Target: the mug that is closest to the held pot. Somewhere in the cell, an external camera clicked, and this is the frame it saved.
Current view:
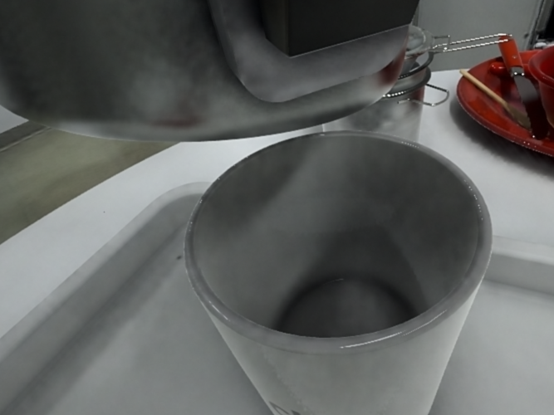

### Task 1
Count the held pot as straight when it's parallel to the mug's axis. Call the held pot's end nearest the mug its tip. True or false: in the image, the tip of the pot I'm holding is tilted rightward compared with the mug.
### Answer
False
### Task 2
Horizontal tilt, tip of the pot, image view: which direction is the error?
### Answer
Left
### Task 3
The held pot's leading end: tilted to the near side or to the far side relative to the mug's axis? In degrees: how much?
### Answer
2° to the near side
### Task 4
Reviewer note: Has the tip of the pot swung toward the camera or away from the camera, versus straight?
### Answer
The tip has swung 2° toward the camera.
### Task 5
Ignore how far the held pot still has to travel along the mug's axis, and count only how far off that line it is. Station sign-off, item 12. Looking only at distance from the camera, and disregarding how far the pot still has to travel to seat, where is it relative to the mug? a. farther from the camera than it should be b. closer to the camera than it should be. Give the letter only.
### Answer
a
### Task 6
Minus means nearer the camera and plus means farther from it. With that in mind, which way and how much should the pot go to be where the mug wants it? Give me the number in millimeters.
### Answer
-23 mm
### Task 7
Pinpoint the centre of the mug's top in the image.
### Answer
(331, 199)
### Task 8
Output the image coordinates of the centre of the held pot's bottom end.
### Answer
(226, 72)
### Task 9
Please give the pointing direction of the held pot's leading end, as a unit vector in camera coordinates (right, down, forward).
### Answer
[-0.04, 0.81, 0.58]
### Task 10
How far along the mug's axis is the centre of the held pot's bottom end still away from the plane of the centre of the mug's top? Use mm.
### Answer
31 mm
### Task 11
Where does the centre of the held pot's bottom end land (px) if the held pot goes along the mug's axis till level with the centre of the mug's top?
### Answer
(256, 167)
